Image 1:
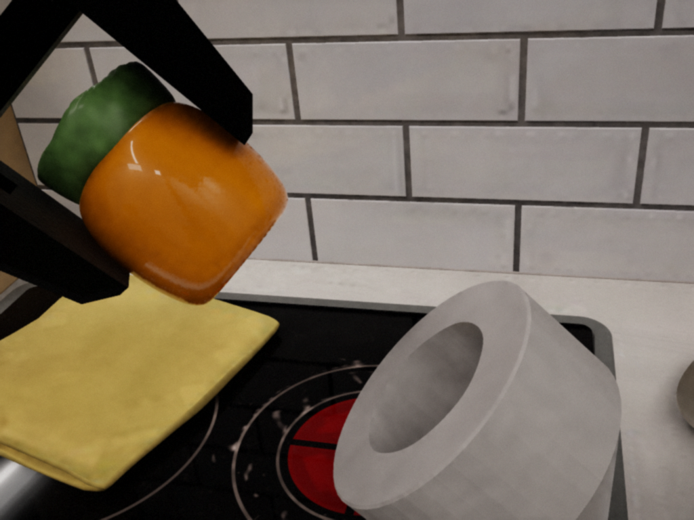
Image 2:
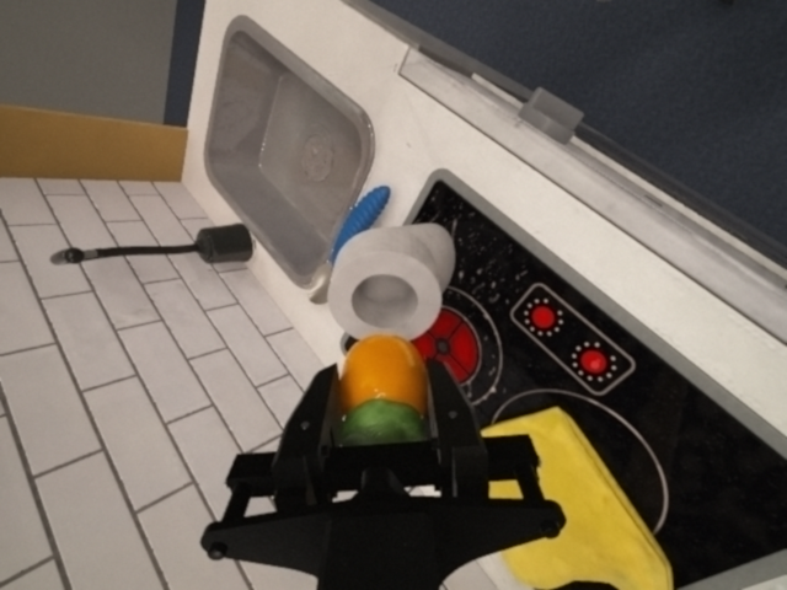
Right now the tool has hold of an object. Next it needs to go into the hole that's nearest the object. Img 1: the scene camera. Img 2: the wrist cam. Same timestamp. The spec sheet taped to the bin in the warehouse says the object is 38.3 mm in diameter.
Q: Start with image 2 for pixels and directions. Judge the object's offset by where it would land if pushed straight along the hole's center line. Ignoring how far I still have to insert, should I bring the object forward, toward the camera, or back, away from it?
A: I should bring it back.
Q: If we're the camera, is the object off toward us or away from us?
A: toward us
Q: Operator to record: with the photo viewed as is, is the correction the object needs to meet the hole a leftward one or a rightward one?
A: Leftward
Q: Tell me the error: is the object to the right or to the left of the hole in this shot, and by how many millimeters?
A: To the right, 0.7 millimeters
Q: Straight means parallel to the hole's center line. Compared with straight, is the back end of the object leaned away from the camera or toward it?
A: Away from the camera
